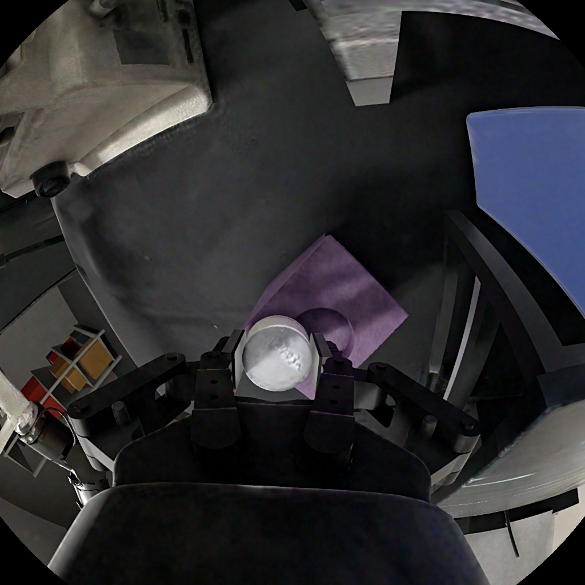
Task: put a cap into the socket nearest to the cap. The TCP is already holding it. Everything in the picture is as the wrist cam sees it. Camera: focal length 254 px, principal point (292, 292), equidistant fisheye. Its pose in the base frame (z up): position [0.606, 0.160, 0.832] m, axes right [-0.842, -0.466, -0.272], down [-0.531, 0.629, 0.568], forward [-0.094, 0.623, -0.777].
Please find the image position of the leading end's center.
(277, 346)
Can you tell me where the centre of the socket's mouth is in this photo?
(319, 341)
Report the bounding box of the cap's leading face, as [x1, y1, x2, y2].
[245, 315, 309, 376]
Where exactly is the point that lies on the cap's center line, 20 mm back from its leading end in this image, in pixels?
(277, 358)
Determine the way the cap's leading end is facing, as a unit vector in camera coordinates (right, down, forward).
[-0.05, -0.11, 0.99]
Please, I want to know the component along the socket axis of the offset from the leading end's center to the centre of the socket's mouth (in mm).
3.6 mm
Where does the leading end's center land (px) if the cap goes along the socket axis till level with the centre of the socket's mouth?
(278, 344)
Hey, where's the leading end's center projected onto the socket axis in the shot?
(320, 343)
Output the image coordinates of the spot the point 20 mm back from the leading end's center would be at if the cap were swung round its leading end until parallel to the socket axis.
(275, 360)
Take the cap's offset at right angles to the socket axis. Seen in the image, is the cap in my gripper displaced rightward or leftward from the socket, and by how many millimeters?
Leftward, 26.9 mm
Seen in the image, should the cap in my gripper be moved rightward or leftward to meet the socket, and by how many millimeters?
Rightward, 26.9 mm
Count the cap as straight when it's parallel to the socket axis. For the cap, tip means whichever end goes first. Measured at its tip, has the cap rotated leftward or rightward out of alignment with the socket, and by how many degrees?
Leftward, 4°
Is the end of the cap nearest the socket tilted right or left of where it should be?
left
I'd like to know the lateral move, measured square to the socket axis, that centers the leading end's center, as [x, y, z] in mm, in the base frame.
[-21.5, -14.2, -7.9]
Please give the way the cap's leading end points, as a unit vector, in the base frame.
[0.01, 0.57, -0.82]
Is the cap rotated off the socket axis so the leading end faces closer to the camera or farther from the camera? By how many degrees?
farther, 3°
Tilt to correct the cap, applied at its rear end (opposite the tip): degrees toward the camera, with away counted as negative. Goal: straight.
-3°
